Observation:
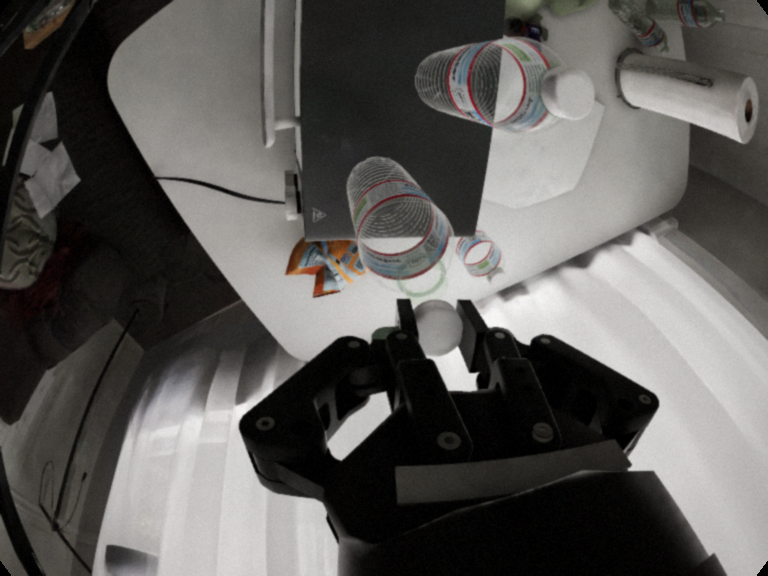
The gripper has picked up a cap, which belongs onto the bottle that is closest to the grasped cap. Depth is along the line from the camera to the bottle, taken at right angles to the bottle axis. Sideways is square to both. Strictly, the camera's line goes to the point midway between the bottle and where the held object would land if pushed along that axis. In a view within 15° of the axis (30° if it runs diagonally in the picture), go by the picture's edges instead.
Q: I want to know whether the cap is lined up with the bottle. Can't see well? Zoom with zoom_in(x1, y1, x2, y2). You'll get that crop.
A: zoom_in(360, 230, 500, 370)
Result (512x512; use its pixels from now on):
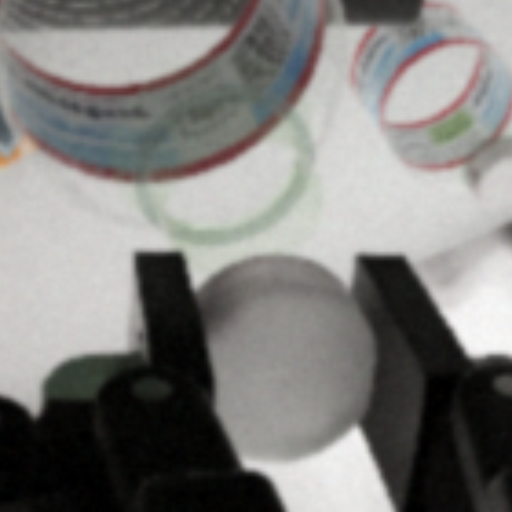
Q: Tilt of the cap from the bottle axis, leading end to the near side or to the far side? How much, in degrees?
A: 20° to the far side
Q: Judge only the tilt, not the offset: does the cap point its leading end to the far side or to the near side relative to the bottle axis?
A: far side
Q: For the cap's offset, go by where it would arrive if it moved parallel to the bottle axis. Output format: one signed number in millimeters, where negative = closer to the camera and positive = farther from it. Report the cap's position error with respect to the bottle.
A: 12
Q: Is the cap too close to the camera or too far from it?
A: Too far
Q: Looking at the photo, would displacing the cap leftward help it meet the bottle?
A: No
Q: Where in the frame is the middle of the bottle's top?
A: [226, 171]
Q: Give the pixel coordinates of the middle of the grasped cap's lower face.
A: [269, 346]
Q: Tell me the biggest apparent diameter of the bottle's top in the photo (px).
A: 186
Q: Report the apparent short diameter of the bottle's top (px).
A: 147
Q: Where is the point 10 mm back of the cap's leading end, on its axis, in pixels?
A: [282, 375]
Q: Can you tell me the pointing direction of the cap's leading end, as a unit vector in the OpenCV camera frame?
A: [-0.03, -0.28, 0.96]
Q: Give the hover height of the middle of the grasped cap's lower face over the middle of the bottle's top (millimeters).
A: 26
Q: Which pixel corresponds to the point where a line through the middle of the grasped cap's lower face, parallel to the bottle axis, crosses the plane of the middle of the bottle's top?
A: [225, 238]
